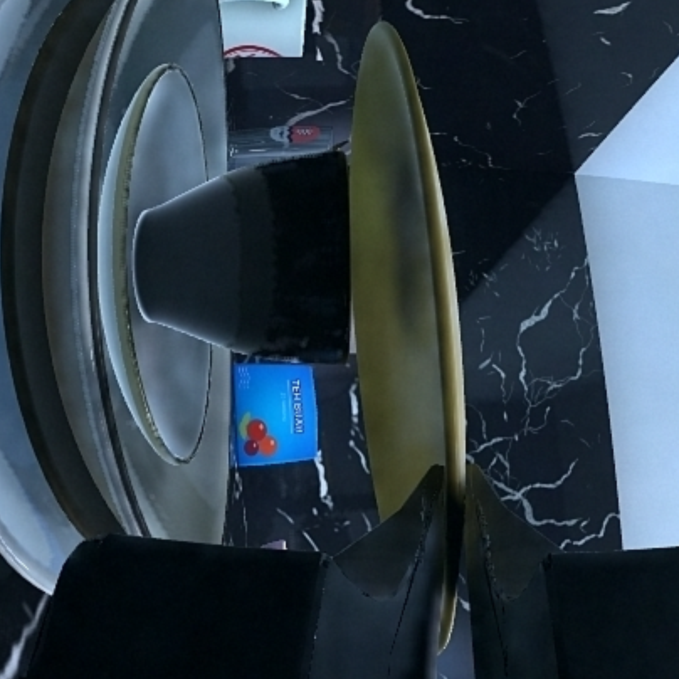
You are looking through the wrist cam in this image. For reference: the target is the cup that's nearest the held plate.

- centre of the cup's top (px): (342, 257)
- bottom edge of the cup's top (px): (344, 364)
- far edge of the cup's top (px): (336, 263)
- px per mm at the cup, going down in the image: 2.7
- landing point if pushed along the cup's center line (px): (344, 342)
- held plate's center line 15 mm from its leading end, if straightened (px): (415, 339)
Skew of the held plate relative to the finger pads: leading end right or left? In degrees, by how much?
left, 75°
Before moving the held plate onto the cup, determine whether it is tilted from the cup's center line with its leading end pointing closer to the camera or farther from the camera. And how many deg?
0°
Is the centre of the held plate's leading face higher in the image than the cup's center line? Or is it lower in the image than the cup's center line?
lower
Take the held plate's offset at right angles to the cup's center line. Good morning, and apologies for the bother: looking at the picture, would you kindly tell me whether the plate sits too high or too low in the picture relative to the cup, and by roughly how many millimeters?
Too low, by 31.1 mm
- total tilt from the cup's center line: 3°
